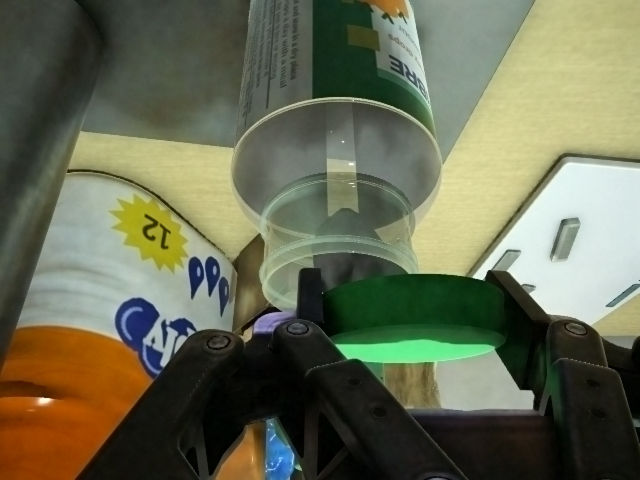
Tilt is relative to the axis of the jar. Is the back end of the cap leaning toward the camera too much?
No
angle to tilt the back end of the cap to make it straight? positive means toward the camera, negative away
+9°
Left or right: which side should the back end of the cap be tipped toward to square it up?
Right
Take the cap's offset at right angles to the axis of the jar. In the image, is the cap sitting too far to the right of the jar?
Yes
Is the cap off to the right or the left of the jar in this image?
The right
